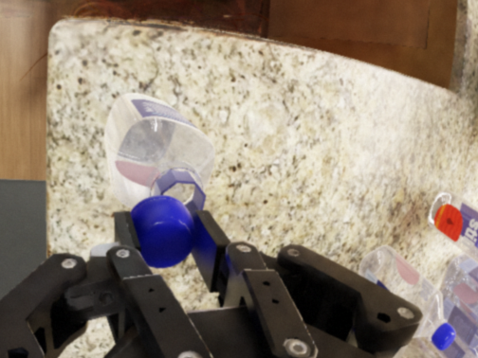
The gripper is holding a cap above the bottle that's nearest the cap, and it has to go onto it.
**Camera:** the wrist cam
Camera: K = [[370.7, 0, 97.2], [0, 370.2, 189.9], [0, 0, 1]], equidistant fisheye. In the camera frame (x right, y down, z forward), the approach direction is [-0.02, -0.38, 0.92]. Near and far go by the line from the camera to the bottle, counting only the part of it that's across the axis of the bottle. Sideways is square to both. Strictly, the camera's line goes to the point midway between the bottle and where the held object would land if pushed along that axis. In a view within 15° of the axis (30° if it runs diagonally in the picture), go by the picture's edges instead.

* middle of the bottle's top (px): (182, 203)
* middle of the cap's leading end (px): (157, 221)
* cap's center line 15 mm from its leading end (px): (162, 239)
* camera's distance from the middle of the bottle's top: 19.6 cm
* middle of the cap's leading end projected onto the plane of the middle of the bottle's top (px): (153, 209)
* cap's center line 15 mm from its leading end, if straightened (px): (163, 237)

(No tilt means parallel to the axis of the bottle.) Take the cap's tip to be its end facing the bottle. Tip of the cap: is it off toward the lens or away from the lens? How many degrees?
Toward the lens, 4°

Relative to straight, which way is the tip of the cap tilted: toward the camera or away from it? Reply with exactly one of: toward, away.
toward

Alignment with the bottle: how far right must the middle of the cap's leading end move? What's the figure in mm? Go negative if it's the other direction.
15.2

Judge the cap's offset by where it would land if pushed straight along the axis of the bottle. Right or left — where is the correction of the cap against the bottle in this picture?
Right
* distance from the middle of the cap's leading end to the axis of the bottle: 15.6 mm
